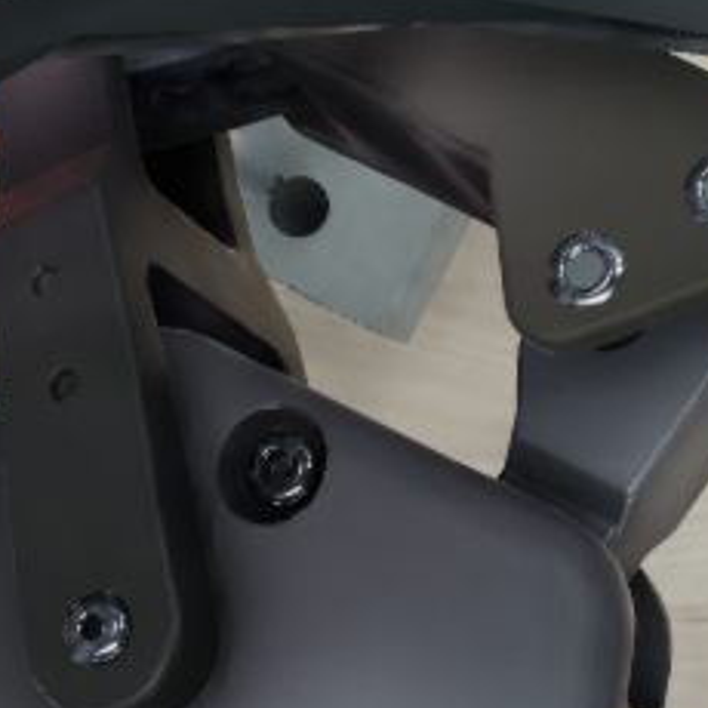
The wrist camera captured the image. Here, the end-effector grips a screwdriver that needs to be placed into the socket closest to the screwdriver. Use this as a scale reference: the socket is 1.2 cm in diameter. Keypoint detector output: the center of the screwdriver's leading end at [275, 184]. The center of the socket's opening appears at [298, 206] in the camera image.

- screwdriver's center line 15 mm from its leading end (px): [249, 170]
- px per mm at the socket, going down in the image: 5.1
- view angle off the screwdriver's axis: 21.0°
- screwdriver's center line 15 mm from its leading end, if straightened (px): [256, 171]
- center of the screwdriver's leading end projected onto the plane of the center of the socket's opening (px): [276, 185]
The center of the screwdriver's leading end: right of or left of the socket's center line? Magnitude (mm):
left, 4.2 mm
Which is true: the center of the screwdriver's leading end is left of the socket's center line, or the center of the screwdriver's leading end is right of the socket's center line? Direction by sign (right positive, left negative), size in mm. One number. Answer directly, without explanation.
-4.2
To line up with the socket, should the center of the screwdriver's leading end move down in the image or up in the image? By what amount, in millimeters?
down, 4.3 mm
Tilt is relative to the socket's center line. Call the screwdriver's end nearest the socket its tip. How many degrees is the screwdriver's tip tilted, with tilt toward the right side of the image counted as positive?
5.2°
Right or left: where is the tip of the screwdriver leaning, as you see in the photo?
right
